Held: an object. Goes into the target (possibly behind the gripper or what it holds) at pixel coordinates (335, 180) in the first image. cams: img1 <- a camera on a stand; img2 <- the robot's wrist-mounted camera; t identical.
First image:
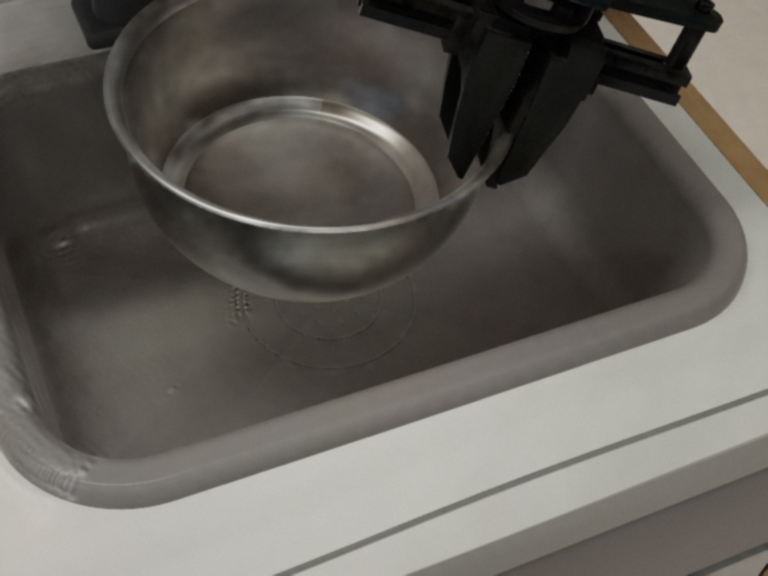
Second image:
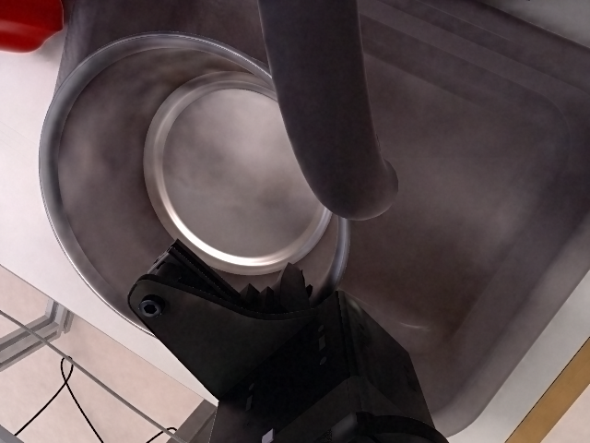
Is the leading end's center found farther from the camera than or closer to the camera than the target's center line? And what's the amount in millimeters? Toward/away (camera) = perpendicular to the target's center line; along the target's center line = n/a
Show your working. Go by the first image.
The first image: leading end at (301, 200), target at (335, 180)
The second image: leading end at (239, 177), target at (278, 175)
Let g be the gap along the axis, d the offset away from the first image's camera, and s the offset to the right in the first image
s ≈ -10.7 mm
In the first image it looks -7.0 mm out along the axis: 0.7 g + 0.71 d + 0.01 s = -7.0
In the second image it looks 15.7 mm out along the axis: 0.4 g - 0.88 d - 0.27 s = 15.7
Solving: g = 3.4 mm, d = -13.0 mm
Answer: 13.0 mm closer
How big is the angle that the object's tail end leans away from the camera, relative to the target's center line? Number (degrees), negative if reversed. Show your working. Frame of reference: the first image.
Leading end at (301, 200)
50 mm back along its center line: (316, 82)
If it were straight, that would be at (304, 80)
The difference has a component of 1.4 px closer to the camera
At about 2.3 px/mm, that's 1.4 / 2.3 = 0.6 mm
Its tail end leans asin(0.6 / 50) = 1° that way, so its leading end points farther from the camera
Answer: -1
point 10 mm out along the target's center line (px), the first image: (336, 159)
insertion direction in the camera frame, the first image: [-0.07, 0.63, 0.77]
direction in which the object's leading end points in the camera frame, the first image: [-0.14, 0.62, 0.77]
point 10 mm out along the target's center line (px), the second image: (269, 179)
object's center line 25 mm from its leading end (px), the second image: (213, 191)
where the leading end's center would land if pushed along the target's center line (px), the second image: (242, 175)
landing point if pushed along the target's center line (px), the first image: (301, 208)
